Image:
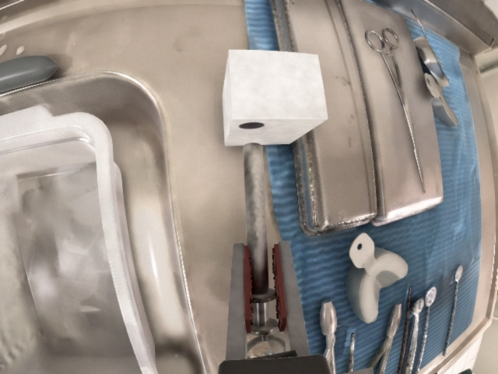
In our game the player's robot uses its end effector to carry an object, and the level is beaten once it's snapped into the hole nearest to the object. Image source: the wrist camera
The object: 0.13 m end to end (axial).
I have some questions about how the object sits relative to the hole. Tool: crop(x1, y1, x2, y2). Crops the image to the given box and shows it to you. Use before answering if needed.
crop(210, 120, 320, 230)
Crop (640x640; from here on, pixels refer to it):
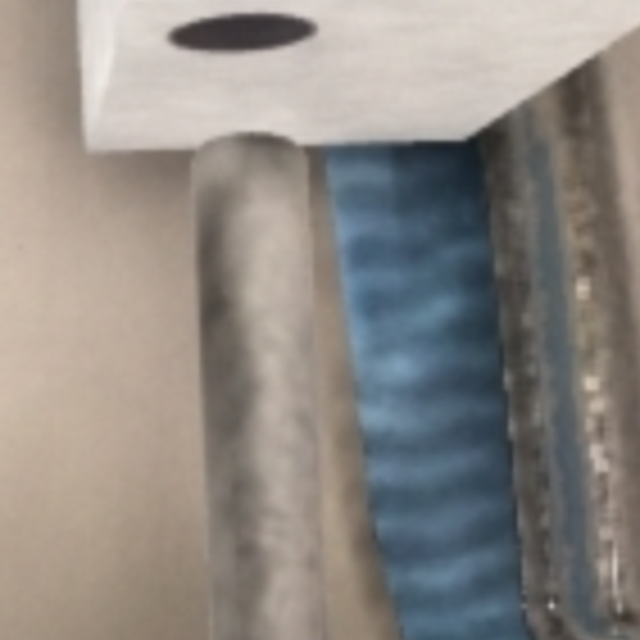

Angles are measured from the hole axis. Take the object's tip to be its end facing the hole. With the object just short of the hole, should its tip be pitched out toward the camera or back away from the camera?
Out toward the camera

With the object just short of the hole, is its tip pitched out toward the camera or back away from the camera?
Back away from the camera

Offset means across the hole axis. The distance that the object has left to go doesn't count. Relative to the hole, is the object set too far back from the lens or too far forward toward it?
Too far back from the lens, 8.2 mm.

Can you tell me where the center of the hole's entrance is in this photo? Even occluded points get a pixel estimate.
(242, 33)

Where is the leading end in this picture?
(247, 142)

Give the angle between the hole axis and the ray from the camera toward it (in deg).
75°

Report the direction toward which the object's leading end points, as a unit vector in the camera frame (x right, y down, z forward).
[-0.06, -0.99, 0.11]

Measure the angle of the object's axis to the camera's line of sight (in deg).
74°

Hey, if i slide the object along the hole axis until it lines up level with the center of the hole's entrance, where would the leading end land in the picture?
(241, 58)

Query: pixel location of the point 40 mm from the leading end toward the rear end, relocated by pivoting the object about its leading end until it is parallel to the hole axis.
(277, 599)
